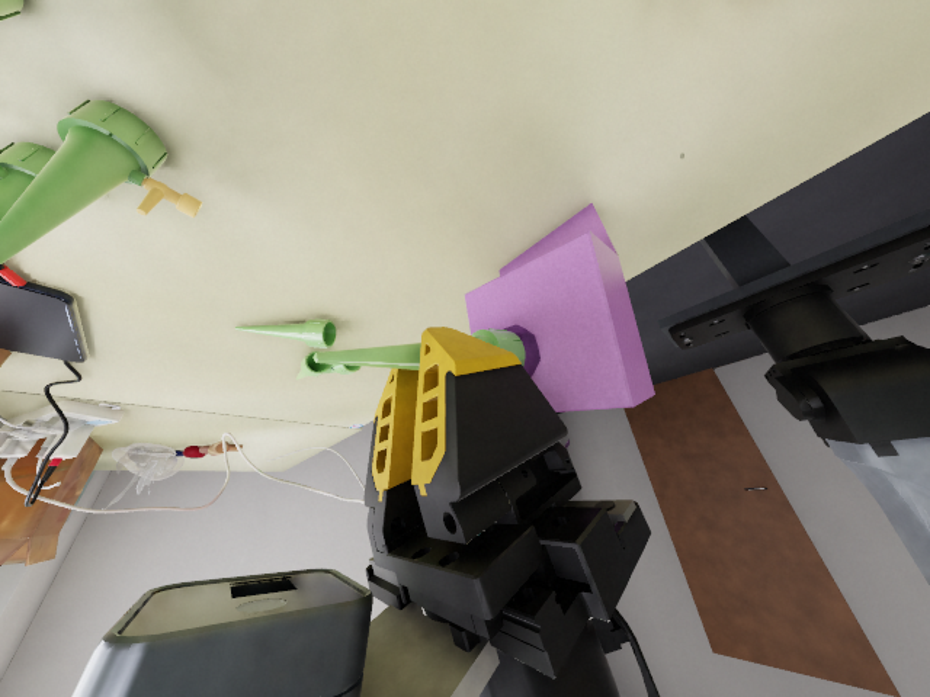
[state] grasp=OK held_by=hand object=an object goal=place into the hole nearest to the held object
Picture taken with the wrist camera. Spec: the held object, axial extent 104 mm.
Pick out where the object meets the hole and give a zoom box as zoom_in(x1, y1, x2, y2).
zoom_in(300, 250, 570, 520)
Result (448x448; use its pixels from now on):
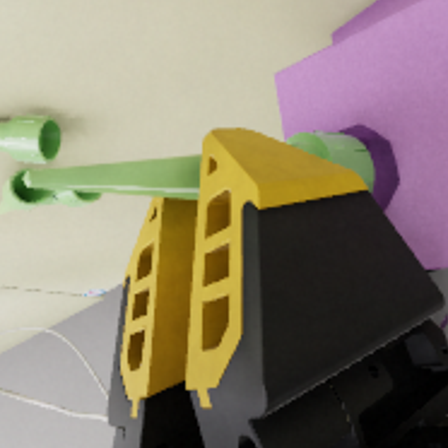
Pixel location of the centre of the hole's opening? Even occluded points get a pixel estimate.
[354, 174]
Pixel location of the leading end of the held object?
[341, 175]
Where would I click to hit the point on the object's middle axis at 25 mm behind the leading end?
[291, 175]
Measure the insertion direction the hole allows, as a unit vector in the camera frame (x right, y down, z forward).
[0.70, 0.01, 0.72]
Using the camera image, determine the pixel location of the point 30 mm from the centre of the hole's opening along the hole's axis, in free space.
[301, 174]
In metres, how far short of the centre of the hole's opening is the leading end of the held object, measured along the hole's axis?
0.004 m
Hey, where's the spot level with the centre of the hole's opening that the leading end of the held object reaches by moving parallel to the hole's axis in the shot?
[347, 175]
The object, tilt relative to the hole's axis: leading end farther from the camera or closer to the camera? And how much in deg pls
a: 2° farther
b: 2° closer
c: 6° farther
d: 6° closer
d
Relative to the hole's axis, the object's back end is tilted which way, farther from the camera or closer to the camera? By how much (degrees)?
6° farther
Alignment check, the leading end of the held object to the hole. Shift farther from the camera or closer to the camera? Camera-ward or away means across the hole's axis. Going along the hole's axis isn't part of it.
Closer
